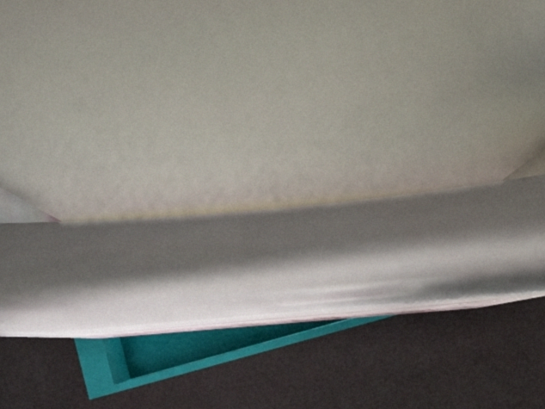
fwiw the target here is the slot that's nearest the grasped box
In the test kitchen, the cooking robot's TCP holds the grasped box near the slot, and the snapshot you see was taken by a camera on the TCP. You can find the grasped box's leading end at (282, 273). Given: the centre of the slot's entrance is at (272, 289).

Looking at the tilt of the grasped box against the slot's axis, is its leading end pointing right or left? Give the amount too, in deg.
Left, 1°
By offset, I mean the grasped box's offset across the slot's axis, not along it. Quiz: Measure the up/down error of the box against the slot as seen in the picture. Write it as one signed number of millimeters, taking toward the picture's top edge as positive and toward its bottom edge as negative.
+2.8 mm
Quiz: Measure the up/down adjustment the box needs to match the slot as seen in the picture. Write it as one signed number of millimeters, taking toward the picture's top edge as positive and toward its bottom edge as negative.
-2.8 mm
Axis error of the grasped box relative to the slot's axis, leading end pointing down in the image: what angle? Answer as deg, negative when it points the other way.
2
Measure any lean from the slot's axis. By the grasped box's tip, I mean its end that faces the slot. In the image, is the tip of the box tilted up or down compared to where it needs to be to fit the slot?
down
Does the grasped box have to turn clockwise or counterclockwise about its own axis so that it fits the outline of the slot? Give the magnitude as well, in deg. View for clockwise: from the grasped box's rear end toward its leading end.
Counterclockwise, 11°
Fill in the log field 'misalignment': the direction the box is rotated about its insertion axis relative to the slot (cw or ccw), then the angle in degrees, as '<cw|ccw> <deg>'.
cw 11
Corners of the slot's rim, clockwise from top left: (90, 291), (432, 193), (461, 288), (114, 384)
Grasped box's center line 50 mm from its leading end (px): (290, 230)
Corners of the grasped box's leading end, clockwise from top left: (94, 239), (465, 207), (477, 307), (100, 338)
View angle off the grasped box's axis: 6°
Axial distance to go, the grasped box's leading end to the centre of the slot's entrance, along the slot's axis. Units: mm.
Can't tell exactly when looking along the axis: probably 0 to 12 mm. A look from the side would help.
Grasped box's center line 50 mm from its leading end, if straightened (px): (280, 242)
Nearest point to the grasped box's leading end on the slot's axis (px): (271, 288)
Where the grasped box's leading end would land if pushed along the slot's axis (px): (282, 275)
